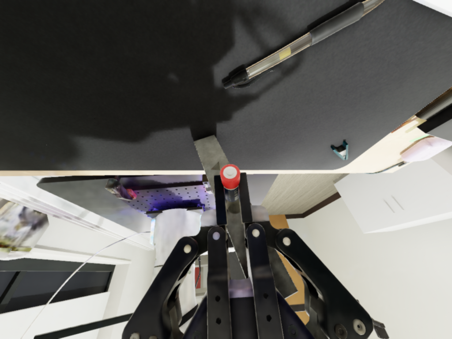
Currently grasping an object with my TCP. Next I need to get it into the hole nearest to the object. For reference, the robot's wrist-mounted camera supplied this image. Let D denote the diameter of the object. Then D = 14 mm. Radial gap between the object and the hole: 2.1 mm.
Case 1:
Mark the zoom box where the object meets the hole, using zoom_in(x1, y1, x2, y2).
zoom_in(170, 120, 270, 220)
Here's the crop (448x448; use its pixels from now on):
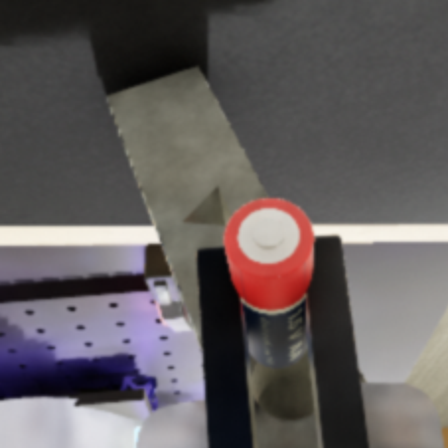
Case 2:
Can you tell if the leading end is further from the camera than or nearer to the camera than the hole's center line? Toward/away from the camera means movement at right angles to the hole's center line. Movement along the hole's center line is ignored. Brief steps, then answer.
Leading end at (277, 338), hole at (290, 381)
Gap along the axis ≈ 12.6 mm
Pushed straight in, it lands at (279, 360)
Its miss has a component of 21.4 px further from the camera
Scale that way ≈ 4.03 px/mm
Offset = 21.4 / 4.03 = 5.3 mm
Answer: Further
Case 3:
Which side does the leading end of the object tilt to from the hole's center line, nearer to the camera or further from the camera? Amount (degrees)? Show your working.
If it were straight, the object would be seen about 25° from end-on
It's seen about 19° from end-on
Its tail end leans 25 - 19 = 6° nearer to the camera, so its leading end points further from the camera
Answer: Further, 6°
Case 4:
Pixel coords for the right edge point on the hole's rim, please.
(329, 378)
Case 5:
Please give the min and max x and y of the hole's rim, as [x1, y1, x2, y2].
[251, 345, 329, 420]
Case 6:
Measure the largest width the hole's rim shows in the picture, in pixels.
78 px
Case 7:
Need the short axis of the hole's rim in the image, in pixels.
75 px
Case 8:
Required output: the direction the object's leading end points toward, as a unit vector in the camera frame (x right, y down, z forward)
[0.06, 0.48, 0.87]
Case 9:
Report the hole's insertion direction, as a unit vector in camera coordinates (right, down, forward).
[0.08, 0.57, 0.82]
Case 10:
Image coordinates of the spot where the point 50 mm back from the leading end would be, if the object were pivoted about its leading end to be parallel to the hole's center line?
(263, 205)
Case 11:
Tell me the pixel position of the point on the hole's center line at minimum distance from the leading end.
(288, 360)
